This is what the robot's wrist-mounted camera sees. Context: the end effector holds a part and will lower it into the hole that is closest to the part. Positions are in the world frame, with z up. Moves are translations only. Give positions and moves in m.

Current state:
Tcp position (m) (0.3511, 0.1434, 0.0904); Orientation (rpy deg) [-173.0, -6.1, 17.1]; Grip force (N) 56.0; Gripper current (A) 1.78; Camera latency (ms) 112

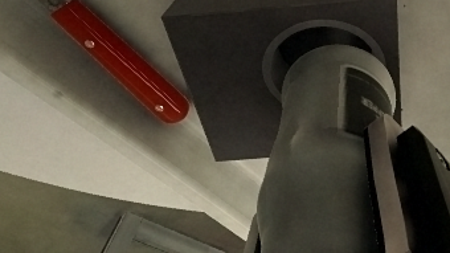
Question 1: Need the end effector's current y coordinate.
0.1434 m
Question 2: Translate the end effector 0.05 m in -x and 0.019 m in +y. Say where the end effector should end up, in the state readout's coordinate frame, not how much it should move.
(0.3011, 0.1624, 0.0904)
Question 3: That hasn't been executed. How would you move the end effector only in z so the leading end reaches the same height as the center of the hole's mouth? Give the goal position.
(0.3511, 0.1434, 0.0790)
